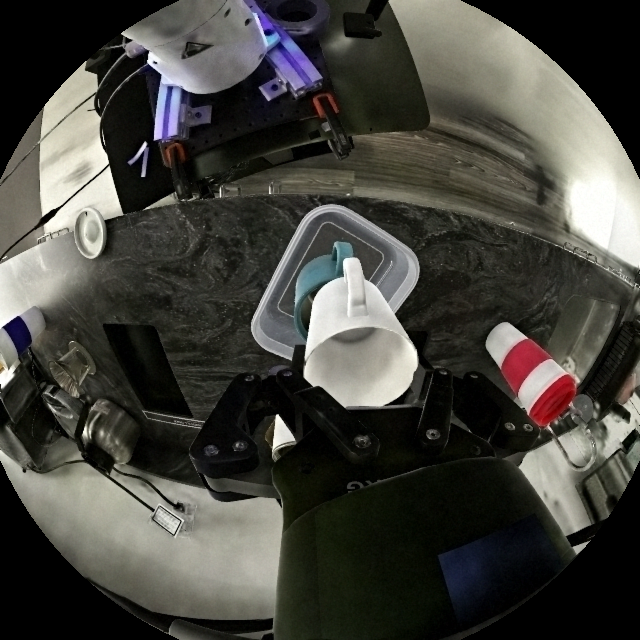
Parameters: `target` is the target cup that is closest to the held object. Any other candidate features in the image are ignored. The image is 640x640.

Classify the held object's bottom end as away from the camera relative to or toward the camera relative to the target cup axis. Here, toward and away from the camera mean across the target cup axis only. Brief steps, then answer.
Leading end at (348, 310), target cup at (336, 319)
Gap along the axis ≈ 10.3 mm
Pushed straight in, it lands at (347, 305)
Its miss has a component of 11.1 px toward the camera
Scale that way ≈ 0.93 px/mm
Offset = 11.1 / 0.93 = 11.9 mm
Answer: toward
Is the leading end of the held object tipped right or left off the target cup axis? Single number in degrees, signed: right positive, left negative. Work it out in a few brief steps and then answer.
Leading end at (348, 310)
50 mm back along its center line: (355, 344)
If it were straight, that would be at (357, 343)
The difference has a component of 2.2 px left
At about 1.4 px/mm, that's 2.2 / 1.4 = 1.6 mm
Its tail end leans asin(1.6 / 50) = 2° that way, so its leading end points right
Answer: 2
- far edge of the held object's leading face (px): (354, 339)
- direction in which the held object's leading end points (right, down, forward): [0.00, -0.51, 0.86]
